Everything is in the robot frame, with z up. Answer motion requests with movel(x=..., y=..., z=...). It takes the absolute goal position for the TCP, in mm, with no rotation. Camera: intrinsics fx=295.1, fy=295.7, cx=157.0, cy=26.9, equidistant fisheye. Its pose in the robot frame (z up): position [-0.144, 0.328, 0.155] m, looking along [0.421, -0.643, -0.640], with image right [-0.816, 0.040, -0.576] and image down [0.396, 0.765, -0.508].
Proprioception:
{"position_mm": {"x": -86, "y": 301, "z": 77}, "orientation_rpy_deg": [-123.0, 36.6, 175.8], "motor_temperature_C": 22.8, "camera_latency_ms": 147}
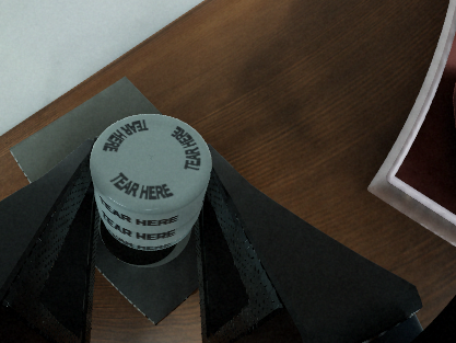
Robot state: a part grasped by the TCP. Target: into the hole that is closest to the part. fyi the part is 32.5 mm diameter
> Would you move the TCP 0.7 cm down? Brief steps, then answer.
Now at {"x": -86, "y": 301, "z": 77}
Move by {"x": 0, "y": 0, "z": -7}
x: -86 + 0 = -86
y: 301 + 0 = 301
z: 77 - 7 = 70
Answer: movel(x=-86, y=301, z=70)
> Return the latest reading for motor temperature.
22.8 C
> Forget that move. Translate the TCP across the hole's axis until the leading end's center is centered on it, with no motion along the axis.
movel(x=-86, y=305, z=77)
